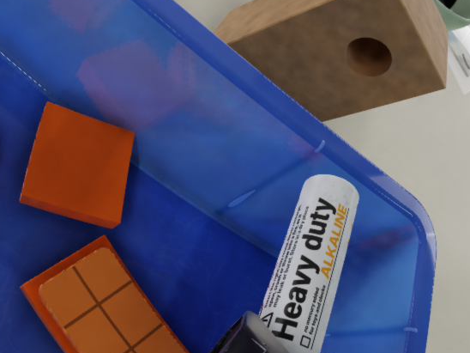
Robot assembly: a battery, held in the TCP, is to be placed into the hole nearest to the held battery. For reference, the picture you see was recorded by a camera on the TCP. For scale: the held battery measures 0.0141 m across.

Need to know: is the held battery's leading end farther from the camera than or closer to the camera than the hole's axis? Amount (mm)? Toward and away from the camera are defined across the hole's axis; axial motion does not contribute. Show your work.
Leading end at x=331, y=190, hole at x=368, y=57
Gap along the axis ≈ 61.8 mm
Pushed straight in, it lands at x=372, y=47
Its miss has a component of 10.8 px closer to the camera
Scale that way ≈ 2.3 px/mm
Offset = 10.8 / 2.3 = 4.7 mm
Final answer: Closer, 4.7 mm

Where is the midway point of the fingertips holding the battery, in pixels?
x=280, y=340

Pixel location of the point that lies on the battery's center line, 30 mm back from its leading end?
x=299, y=300

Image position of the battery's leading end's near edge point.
x=336, y=174

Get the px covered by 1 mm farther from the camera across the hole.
2.3

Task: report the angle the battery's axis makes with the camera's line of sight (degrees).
55 degrees

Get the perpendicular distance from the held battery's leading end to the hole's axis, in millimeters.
4.7 mm
